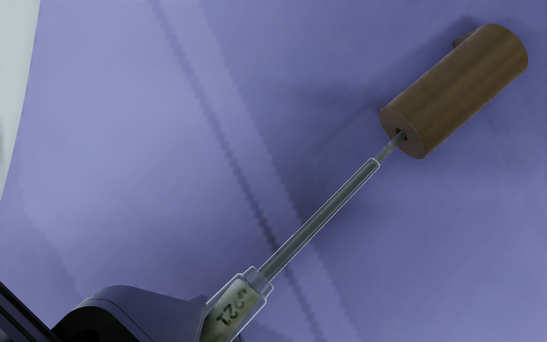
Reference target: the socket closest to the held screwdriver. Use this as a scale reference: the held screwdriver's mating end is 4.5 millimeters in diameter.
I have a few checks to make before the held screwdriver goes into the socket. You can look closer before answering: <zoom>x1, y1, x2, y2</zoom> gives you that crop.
<zoom>330, 70, 470, 210</zoom>
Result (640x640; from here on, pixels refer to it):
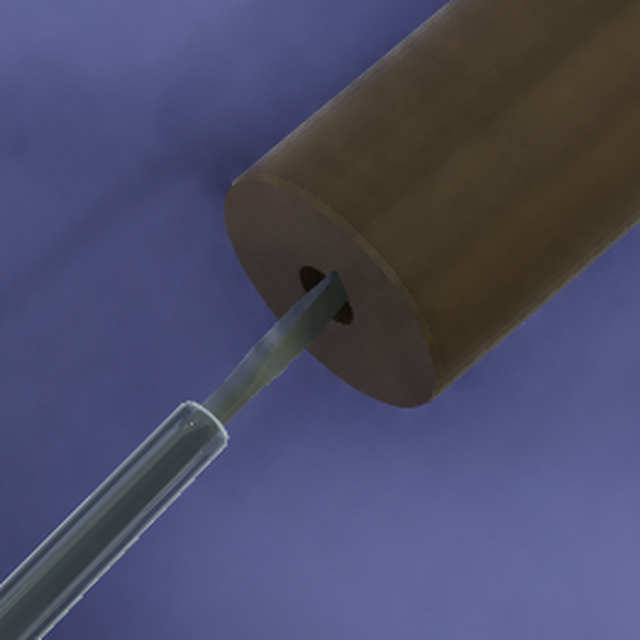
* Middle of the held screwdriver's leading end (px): x=341, y=284
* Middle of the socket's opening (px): x=326, y=295
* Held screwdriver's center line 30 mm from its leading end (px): x=57, y=573
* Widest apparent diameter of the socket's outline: 75 px
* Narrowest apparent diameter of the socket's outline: 28 px
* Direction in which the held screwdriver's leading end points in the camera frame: [0.71, -0.69, 0.16]
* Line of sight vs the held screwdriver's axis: 68°
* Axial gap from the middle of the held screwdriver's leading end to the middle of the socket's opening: 3.1 mm
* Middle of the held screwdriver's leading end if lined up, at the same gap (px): x=296, y=320
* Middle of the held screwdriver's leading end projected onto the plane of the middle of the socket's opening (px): x=372, y=258
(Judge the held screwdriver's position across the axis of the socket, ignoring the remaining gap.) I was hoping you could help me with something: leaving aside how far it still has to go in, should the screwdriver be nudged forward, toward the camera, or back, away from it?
back
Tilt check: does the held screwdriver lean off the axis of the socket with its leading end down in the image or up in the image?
Up
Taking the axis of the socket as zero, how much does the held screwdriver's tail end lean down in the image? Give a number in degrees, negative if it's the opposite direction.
5
